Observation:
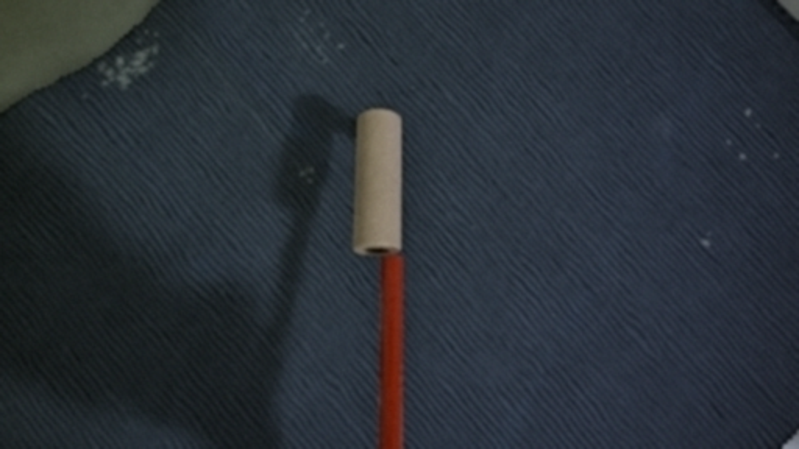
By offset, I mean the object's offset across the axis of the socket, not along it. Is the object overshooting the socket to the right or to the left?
right
